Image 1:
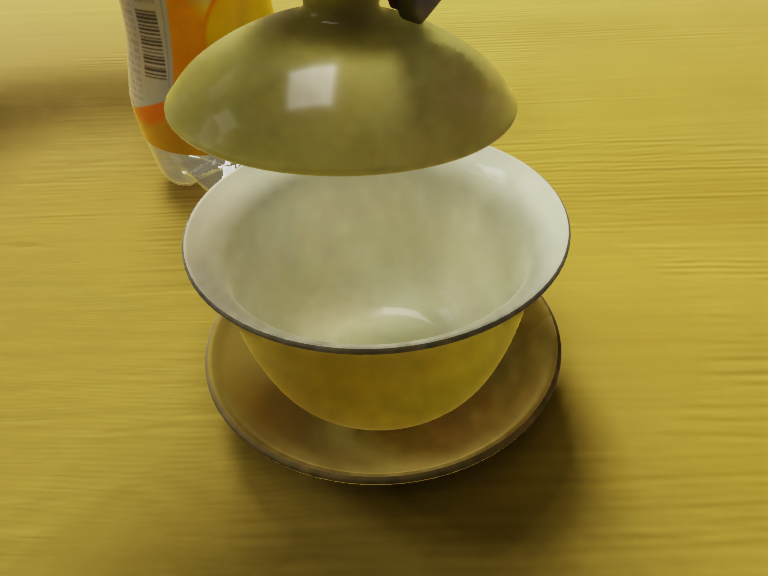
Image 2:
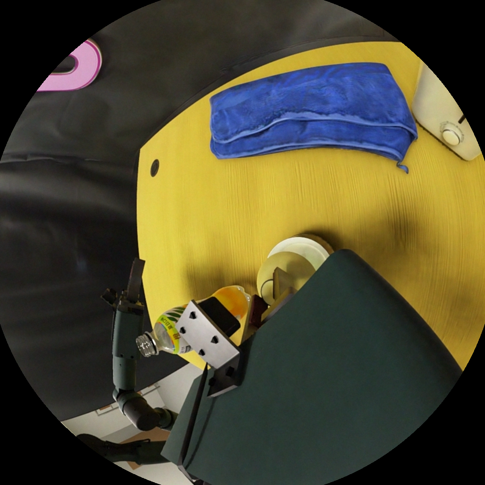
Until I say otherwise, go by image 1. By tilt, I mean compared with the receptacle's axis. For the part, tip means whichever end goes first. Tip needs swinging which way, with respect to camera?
Away from the camera.
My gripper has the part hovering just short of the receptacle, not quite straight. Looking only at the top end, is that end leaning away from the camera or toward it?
Away from the camera.
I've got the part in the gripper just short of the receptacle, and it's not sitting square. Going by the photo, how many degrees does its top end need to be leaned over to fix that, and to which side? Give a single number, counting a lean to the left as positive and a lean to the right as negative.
3.5°
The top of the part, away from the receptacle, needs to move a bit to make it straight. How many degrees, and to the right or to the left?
3.5° to the left
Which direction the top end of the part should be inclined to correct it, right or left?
It should be inclined to the left.
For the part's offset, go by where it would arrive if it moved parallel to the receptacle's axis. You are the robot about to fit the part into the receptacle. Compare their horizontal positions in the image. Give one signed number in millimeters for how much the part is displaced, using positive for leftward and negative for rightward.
+5 mm
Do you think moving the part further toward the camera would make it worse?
No
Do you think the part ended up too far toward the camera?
No
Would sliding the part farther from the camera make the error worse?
Yes
